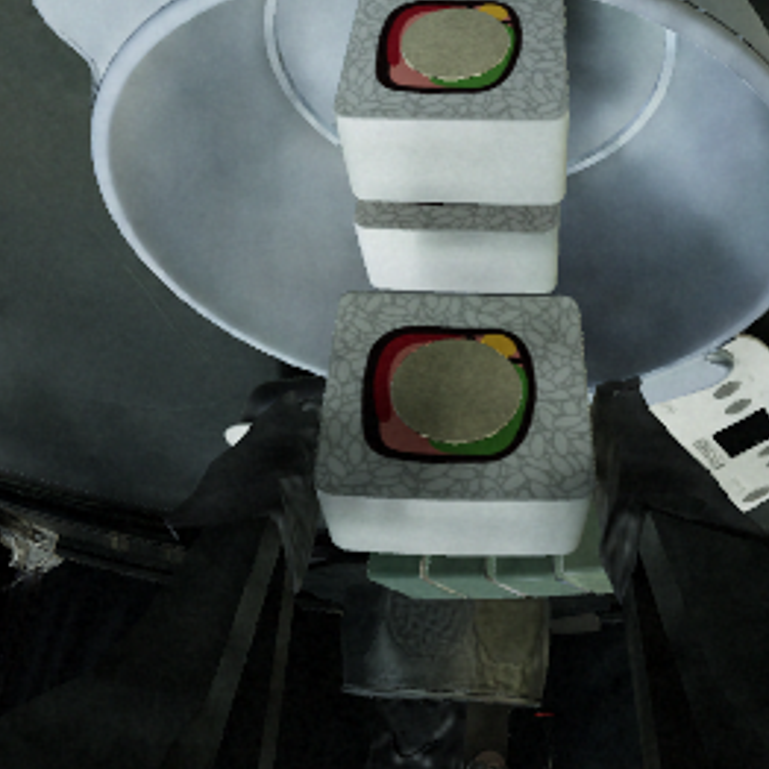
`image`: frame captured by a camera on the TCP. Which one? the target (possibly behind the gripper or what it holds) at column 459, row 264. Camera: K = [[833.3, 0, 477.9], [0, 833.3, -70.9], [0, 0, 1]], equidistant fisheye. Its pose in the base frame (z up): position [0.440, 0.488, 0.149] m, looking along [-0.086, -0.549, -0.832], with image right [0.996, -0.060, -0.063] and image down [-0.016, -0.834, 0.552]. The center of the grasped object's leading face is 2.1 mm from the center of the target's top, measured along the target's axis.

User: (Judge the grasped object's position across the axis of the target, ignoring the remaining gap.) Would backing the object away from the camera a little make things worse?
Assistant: No
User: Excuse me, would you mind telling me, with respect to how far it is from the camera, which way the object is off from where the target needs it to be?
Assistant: Too near the camera
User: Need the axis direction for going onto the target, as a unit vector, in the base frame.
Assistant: [0.00, 0.00, -1.00]
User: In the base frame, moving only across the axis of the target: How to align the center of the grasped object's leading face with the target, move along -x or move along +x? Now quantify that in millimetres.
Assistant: -x, 1 mm
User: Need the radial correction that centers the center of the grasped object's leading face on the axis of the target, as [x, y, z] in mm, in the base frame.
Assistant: [-1.3, -15.7, 0.0]
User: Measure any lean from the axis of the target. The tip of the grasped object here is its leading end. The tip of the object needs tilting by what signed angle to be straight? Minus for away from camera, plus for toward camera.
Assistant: +8°
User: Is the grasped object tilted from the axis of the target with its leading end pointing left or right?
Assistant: left
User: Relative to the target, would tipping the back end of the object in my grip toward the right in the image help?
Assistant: No
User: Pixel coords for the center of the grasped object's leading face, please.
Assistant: (458, 224)
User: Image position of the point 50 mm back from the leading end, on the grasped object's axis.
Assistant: (450, 484)
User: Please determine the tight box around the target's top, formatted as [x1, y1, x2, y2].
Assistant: [356, 227, 555, 294]
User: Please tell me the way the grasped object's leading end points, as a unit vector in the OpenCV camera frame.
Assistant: [0.00, -0.43, 0.90]
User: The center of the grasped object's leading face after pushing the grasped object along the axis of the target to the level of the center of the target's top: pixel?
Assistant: (459, 215)
